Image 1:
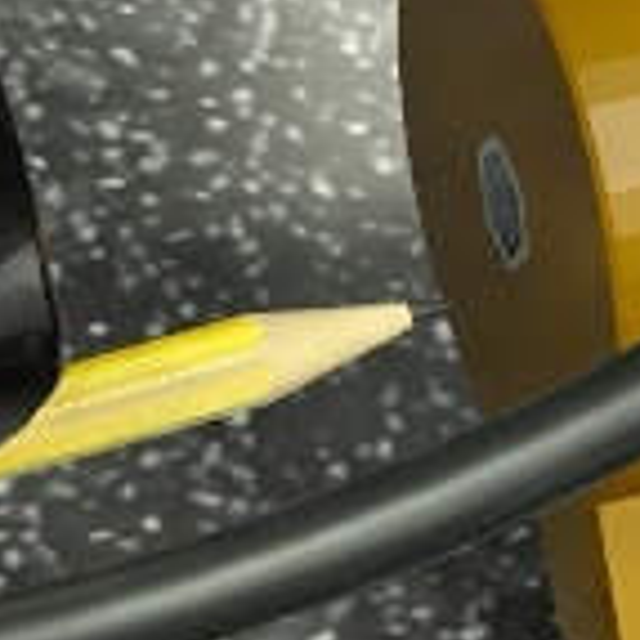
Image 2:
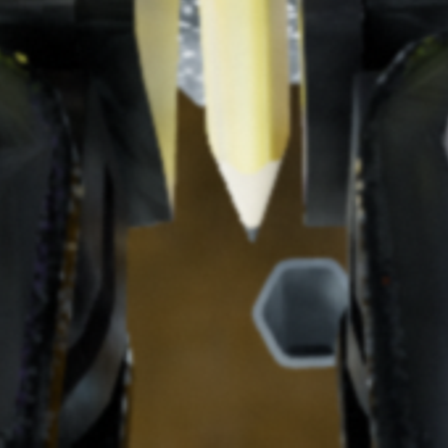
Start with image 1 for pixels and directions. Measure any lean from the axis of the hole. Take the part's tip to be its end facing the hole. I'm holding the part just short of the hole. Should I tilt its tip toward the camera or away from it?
Away from the camera.
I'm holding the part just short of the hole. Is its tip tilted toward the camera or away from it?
Toward the camera.
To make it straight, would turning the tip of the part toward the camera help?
No
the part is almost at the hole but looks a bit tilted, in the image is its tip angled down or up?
its tip is angled up.
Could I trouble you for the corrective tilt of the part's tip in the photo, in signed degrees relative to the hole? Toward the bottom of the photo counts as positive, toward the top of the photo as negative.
+4°
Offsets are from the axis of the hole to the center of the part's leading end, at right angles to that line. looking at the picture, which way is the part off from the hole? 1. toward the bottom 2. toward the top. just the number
1
